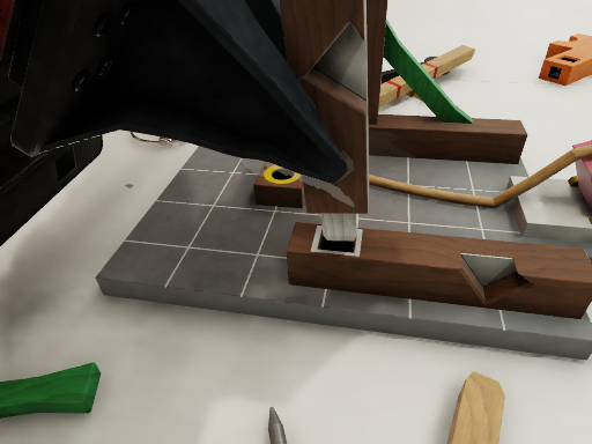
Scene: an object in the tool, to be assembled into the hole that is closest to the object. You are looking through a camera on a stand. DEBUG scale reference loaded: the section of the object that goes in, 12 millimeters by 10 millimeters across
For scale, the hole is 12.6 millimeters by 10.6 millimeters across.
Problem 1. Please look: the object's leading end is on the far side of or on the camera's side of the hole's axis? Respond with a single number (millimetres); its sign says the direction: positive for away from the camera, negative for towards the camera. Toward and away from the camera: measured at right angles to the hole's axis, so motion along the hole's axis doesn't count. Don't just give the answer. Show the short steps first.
Bottom at [341, 234], hole at [337, 240]
Gap along the axis ≈ 6.0 mm
Pushed straight in, it lands at [341, 246]
Its miss has a component of 6.2 px towards the camera
Scale that way ≈ 1.74 px/mm
Offset = 6.2 / 1.74 = 3.6 mm
Final answer: -3.6
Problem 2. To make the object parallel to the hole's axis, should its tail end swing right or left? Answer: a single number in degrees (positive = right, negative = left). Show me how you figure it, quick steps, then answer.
Bottom at [341, 234]
50 mm back along its center line: [332, 103]
If it were straight, that would be at [345, 102]
The difference has a component of 13.3 px left
At about 3.43 px/mm, that's 13.3 / 3.43 = 3.9 mm
Its tail end leans asin(3.9 / 50) = 4° that way, so its bottom points right
Final answer: 4
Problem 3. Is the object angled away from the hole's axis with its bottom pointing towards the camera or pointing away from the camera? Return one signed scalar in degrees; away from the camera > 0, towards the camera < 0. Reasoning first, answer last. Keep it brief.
If it were straight, the object would be seen about 50° from end-on
It's seen about 50° from end-on
Its tail end leans 50 - 50 = 0°
Final answer: 0
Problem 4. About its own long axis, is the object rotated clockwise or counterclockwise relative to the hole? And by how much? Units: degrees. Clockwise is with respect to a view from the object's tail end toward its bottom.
2° counterclockwise
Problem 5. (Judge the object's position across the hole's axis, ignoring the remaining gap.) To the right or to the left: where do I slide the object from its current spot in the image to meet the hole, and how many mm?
To the left, 1.5 mm
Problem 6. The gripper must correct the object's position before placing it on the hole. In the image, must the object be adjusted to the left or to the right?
To the left
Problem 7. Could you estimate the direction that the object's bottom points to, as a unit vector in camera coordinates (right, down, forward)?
[0.12, 0.79, 0.61]
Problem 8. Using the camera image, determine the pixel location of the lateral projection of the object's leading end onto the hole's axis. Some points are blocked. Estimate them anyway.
[337, 227]
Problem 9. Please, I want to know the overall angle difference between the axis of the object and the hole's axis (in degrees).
4
